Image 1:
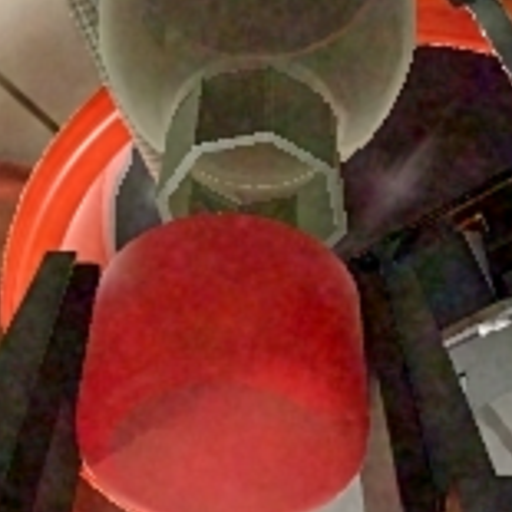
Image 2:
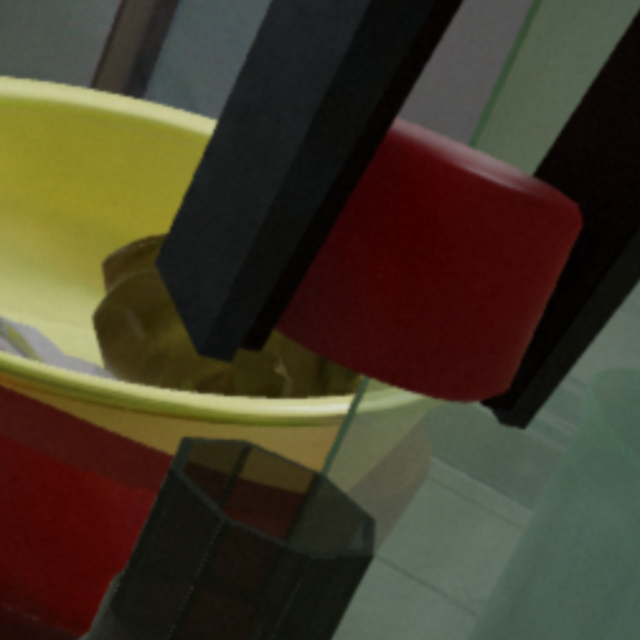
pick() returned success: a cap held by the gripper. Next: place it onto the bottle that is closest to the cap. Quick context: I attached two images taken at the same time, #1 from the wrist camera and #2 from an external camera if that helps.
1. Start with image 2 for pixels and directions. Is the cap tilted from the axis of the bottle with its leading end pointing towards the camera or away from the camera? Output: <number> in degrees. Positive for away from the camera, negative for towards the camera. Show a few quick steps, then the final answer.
Leading end at [367, 346]
20 mm back along its center line: [440, 172]
If it were straight, that would be at [448, 177]
The difference has a component of 2.0 px away from the camera
At about 1.41 px/mm, that's 2.0 / 1.41 = 1.4 mm
Its tail end leans asin(1.4 / 20) = 4° that way, so its leading end points towards the camera
Final answer: -4

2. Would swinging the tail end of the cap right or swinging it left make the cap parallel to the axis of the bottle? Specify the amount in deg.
right, 3 deg

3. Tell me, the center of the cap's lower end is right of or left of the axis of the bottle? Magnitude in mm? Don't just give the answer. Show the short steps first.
Leading end at [367, 346], bottle at [277, 494]
Gap along the axis ≈ 19.5 mm
Pushed straight on, it lands at [295, 495]
Its miss has a component of 17.1 px right
Scale that way ≈ 8.89 px/mm
Offset = 17.1 / 8.89 = 1.9 mm
Final answer: right, 1.9 mm

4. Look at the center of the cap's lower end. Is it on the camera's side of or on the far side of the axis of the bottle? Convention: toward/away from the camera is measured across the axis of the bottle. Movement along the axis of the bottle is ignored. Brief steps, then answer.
Image 2: leading end at [367, 346], bottle at [277, 494]
Image 1: leading end at [227, 306], bottle at [251, 215]
Let g be the gap along the axis, d the offset away from image 2's camera, and s the offset to the right in image 2
s ≈ 1.9 mm
In image 2 it looks 18.7 mm out along the axis: 0.92 g + 0.39 d = 18.7
In image 1 it looks -2.7 mm across the axis (right is positive): -0.62 d - 0.79 s = -2.7
Solving: g = 19.5 mm, d = 1.9 mm
Final answer: far side
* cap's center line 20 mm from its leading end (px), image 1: [222, 436]
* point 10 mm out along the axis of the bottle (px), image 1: [251, 258]
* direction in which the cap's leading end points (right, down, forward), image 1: [0.05, -0.73, 0.68]
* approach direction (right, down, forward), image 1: [0.05, -0.67, 0.74]
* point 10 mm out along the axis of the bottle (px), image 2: [313, 418]
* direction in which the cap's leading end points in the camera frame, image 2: [-0.37, 0.88, 0.28]
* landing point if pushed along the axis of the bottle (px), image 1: [231, 216]

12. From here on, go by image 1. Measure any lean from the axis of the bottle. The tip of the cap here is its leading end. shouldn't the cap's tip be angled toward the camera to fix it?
no

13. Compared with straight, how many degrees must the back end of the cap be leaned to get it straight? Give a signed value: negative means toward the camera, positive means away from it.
-5°
